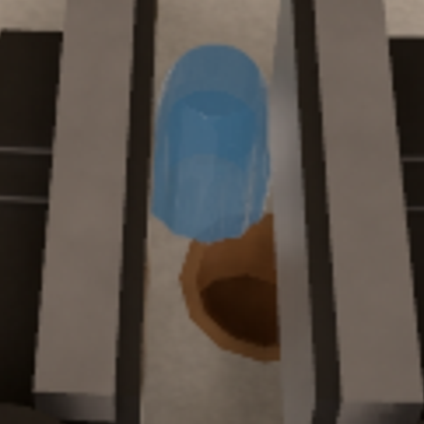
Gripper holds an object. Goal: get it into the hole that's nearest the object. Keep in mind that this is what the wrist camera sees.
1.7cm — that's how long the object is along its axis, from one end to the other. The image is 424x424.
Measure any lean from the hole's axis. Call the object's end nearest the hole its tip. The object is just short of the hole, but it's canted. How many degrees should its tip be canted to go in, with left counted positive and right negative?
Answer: +5°

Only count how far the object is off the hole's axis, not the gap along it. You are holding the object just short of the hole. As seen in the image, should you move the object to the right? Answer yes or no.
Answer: Yes

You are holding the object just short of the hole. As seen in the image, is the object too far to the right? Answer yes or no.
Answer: No

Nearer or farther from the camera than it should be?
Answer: farther
